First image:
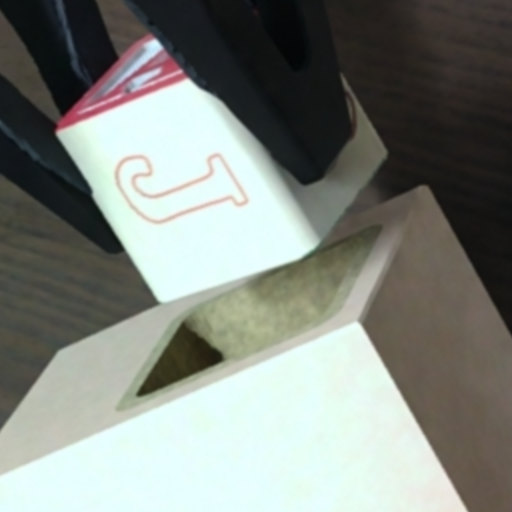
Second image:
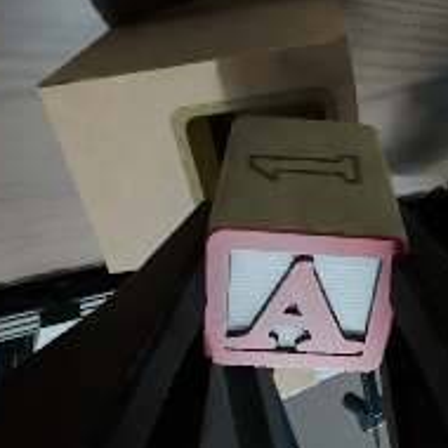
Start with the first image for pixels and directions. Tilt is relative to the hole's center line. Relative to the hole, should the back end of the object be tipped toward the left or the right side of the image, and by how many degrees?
Toward the right side, 1.6 degrees
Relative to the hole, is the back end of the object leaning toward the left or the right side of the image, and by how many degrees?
Toward the left side, 1.6 degrees
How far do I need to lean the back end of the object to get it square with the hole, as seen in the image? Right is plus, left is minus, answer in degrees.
1.6°
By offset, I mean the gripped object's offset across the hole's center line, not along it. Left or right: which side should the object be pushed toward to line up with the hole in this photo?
left
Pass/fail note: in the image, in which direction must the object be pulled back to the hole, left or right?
Left
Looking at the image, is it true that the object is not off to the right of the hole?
No
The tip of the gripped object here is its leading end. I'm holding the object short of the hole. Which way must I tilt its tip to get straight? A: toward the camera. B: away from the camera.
A
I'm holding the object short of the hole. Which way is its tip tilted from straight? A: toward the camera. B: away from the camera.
B
